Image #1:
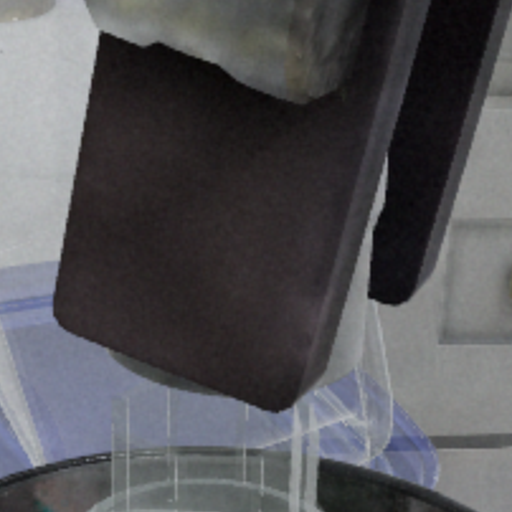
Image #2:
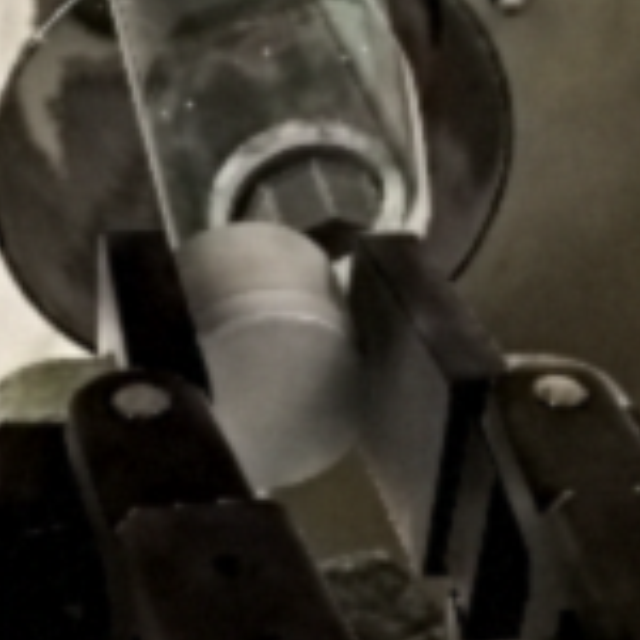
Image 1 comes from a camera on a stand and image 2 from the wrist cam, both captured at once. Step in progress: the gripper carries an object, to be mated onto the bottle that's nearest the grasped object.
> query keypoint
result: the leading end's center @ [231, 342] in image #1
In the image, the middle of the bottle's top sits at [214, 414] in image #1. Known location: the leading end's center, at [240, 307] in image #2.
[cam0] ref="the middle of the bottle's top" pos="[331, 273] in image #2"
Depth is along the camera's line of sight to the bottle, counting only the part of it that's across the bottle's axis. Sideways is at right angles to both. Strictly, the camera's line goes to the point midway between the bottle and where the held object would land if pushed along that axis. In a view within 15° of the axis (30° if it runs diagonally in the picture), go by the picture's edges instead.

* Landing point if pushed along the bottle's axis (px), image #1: [230, 359]
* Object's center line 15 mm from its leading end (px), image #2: [262, 387]
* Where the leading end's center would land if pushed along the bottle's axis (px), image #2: [238, 298]
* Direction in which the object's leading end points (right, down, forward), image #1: [-0.07, 0.87, 0.49]
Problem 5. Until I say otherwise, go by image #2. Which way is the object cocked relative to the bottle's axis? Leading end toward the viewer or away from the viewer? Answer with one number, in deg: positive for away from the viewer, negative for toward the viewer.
2
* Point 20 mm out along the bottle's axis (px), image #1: [222, 183]
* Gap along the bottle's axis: 2 mm
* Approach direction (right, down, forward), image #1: [-0.04, 0.87, 0.49]
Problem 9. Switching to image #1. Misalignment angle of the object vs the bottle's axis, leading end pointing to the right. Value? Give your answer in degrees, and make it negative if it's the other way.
-2
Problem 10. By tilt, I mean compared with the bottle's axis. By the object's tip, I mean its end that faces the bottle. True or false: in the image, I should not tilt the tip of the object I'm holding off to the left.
True
